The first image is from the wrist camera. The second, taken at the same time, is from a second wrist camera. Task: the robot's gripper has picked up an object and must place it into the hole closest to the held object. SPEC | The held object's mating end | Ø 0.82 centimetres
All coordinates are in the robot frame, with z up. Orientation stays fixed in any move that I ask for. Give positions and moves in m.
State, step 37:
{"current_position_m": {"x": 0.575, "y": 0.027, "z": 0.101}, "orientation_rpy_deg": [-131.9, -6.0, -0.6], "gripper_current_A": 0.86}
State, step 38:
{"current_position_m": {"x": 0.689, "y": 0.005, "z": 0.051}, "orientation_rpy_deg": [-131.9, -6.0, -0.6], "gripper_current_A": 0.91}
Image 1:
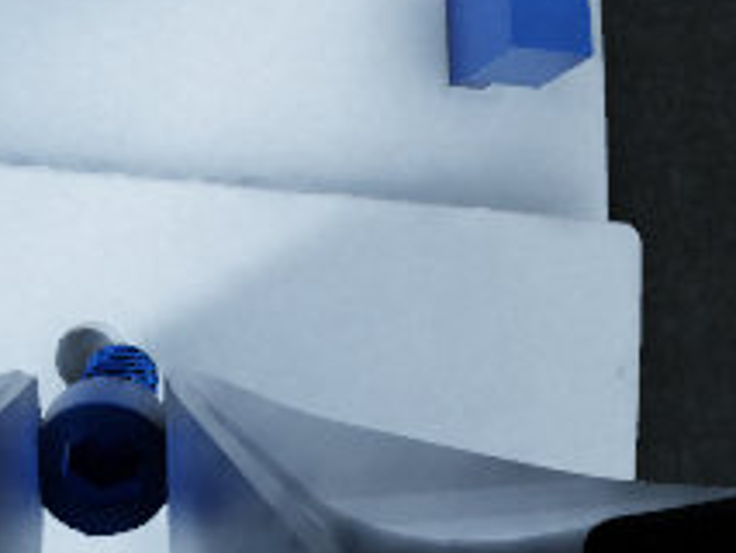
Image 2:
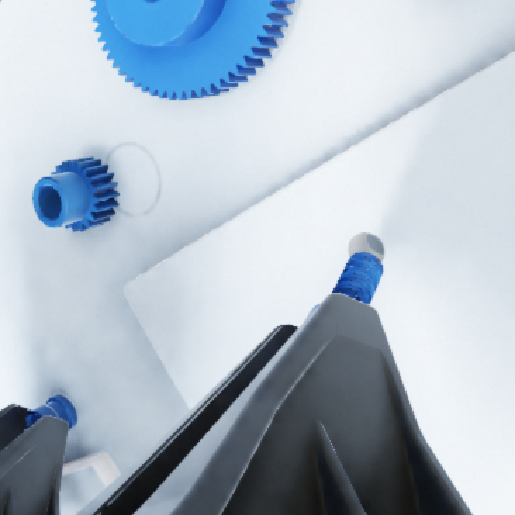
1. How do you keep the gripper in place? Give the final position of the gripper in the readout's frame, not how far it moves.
{"x": 0.689, "y": 0.005, "z": 0.051}

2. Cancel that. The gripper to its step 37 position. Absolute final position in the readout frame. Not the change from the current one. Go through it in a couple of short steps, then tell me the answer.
Now at {"x": 0.689, "y": 0.005, "z": 0.051}
Move by {"x": -0.114, "y": 0.022, "z": 0.050}
x: 0.689 - 0.114 = 0.575
y: 0.005 + 0.022 = 0.027
z: 0.051 + 0.050 = 0.101
So: {"x": 0.575, "y": 0.027, "z": 0.101}
